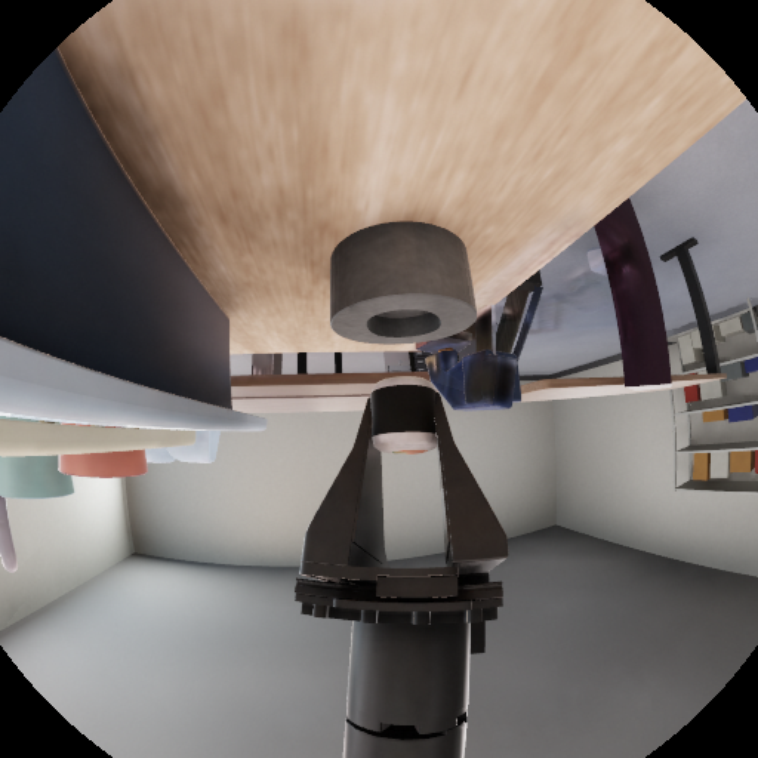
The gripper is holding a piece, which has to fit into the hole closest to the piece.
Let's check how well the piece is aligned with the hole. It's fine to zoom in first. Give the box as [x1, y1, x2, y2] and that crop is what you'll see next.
[320, 260, 550, 490]
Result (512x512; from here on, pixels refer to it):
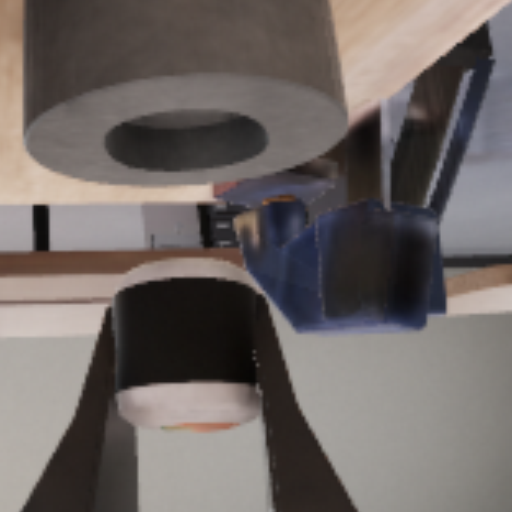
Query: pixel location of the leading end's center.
x=186, y=274
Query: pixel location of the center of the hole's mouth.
x=187, y=144
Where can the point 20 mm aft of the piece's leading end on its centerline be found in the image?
x=190, y=361
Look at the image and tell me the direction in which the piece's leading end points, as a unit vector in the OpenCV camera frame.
[-0.02, -0.94, 0.33]
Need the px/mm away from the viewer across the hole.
1.5
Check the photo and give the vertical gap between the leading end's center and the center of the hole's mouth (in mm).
26.9
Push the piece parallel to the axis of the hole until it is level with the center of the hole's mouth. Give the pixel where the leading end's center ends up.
x=179, y=160
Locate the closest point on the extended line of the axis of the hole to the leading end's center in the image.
x=195, y=266
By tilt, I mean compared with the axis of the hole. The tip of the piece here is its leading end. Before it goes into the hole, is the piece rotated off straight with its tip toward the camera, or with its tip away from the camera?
It's rotated with its tip away from the camera.
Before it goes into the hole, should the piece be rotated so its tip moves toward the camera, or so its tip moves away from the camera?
It should be rotated so its tip moves toward the camera.
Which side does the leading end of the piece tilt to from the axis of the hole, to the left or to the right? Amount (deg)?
1° right
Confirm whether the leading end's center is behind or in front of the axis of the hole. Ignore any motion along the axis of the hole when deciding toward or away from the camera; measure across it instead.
behind
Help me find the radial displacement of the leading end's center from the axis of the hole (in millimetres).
11.8
